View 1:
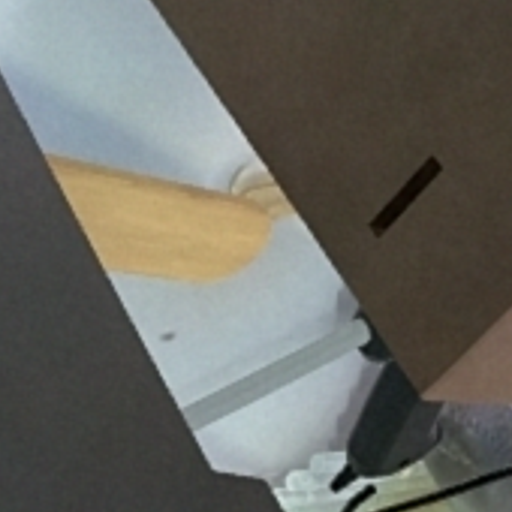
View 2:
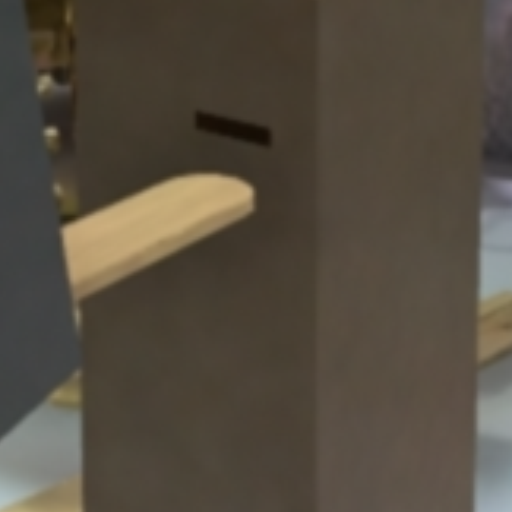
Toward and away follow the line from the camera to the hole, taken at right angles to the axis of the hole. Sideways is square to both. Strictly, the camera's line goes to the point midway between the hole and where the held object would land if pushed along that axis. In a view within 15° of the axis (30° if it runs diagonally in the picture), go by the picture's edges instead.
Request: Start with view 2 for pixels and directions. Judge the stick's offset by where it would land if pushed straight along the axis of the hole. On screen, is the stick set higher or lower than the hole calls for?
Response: lower
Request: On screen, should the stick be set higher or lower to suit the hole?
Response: higher
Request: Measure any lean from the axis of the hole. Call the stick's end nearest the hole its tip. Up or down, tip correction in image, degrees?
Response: Up 1.6°
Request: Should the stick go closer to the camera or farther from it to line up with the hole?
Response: Farther
